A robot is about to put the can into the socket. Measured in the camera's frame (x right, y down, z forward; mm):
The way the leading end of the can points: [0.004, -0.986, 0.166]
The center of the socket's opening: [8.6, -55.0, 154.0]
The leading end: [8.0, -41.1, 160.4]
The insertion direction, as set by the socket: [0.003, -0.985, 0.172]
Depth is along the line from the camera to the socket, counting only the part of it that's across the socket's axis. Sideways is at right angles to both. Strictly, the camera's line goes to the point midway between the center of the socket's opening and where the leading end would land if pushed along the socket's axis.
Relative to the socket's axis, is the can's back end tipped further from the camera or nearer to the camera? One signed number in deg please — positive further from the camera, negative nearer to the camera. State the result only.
0.3

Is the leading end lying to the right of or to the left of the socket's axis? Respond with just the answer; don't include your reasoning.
Left

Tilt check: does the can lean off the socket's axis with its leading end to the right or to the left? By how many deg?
0.1° right

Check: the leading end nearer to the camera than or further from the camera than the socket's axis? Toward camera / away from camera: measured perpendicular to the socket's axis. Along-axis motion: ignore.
Further
